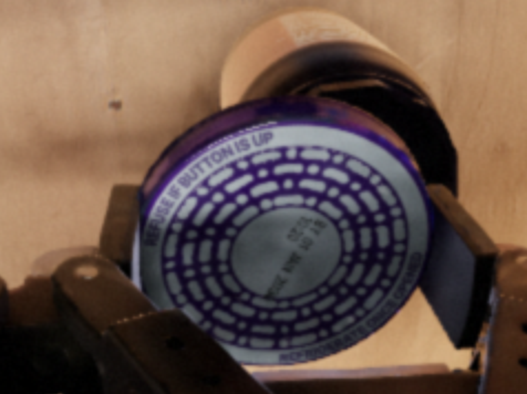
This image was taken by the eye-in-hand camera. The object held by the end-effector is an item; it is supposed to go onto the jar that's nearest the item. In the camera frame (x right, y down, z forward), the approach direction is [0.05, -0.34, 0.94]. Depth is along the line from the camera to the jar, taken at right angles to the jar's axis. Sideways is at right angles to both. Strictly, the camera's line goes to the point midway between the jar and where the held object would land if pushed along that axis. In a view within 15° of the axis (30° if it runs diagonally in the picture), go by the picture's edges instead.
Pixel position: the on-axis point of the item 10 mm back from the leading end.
(288, 259)
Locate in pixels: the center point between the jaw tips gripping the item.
(272, 214)
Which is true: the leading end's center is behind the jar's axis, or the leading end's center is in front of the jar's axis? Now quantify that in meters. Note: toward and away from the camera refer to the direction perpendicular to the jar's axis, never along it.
In front, 0.013 m
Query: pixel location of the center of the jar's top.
(357, 191)
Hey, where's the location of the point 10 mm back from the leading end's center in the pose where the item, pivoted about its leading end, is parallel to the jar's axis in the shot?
(285, 253)
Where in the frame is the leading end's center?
(281, 233)
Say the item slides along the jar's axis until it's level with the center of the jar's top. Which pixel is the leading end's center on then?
(269, 177)
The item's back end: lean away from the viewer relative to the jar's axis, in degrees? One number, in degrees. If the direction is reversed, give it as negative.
9
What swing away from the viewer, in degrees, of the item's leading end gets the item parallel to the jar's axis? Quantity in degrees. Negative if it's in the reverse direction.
9
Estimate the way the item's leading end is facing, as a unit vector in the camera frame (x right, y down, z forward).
[-0.01, -0.48, 0.88]
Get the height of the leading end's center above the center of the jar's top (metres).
0.035 m
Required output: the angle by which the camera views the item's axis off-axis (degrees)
35 deg
